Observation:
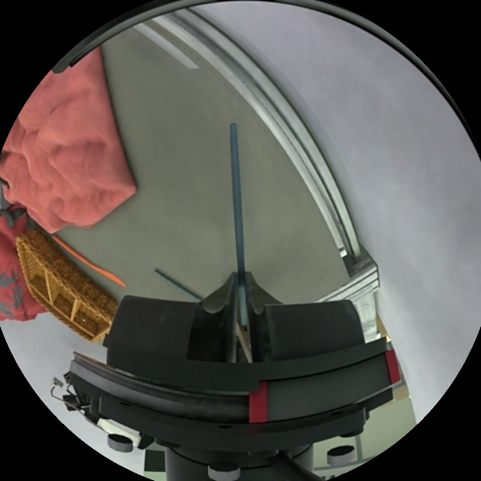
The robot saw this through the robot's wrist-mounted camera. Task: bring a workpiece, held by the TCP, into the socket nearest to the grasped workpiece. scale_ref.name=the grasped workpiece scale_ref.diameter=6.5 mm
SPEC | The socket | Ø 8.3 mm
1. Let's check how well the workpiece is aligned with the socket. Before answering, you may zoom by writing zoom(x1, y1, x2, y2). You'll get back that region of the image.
zoom(190, 260, 290, 360)
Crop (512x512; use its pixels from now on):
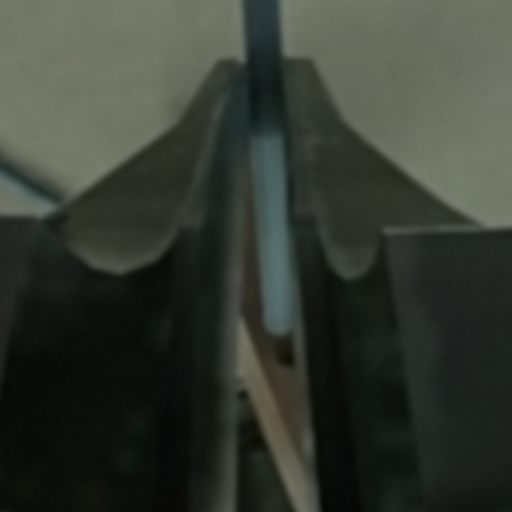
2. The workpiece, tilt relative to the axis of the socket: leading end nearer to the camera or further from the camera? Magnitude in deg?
Further, 0.3°
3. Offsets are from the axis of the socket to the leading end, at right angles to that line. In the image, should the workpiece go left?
No
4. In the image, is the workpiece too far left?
Yes
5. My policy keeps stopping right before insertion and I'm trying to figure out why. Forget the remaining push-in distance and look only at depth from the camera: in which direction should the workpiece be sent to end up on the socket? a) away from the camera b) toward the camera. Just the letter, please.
b
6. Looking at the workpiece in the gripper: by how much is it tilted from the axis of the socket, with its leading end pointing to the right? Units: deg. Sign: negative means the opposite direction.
0.1
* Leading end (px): (279, 324)
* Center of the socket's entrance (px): (290, 352)
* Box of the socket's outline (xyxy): [272, 336, 308, 367]
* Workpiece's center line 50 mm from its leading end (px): (272, 201)
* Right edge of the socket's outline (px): (308, 351)
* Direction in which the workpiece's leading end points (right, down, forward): [0.04, 0.82, 0.58]
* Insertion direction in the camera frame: [0.04, 0.82, 0.57]
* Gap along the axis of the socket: 3 mm
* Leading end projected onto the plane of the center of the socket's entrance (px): (280, 329)
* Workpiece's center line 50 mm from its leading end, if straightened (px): (272, 200)
